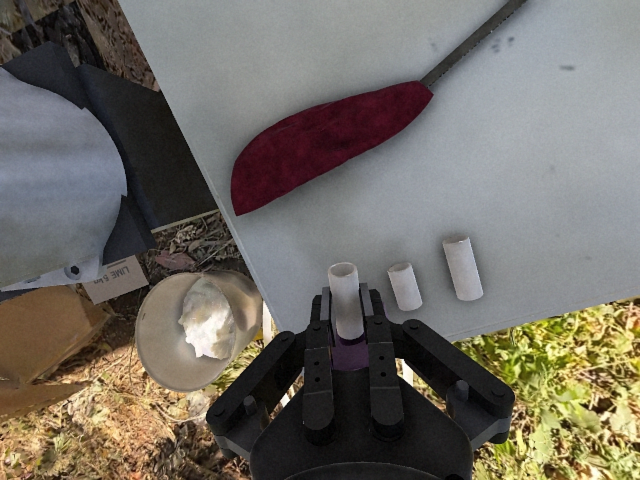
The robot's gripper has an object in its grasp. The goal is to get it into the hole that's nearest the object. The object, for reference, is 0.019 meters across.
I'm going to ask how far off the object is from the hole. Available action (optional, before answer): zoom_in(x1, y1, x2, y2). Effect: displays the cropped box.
zoom_in(280, 250, 410, 380)
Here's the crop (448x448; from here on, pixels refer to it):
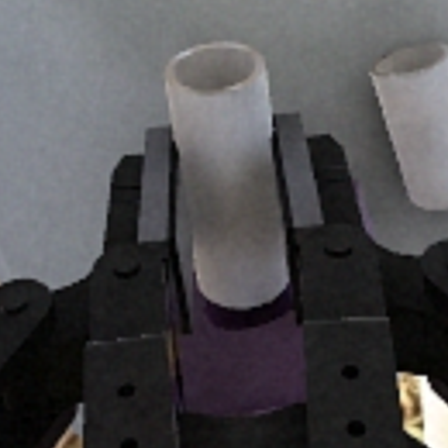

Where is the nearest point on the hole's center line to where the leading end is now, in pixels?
[244, 270]

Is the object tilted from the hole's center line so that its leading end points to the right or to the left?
Left

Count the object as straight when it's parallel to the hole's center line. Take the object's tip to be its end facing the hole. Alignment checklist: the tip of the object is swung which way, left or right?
left

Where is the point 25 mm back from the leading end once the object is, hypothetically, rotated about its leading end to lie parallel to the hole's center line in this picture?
[206, 167]

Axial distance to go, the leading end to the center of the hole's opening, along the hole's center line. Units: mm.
6.5 mm

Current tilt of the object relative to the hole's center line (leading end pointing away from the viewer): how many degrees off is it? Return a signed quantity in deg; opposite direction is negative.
13

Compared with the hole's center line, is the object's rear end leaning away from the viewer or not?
No

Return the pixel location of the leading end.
[243, 275]

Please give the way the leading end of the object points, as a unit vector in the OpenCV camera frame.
[0.15, 0.90, 0.41]

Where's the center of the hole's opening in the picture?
[254, 297]

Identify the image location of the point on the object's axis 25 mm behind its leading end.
[229, 176]

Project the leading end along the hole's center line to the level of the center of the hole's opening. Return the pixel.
[252, 302]

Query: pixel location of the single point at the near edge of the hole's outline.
[263, 324]
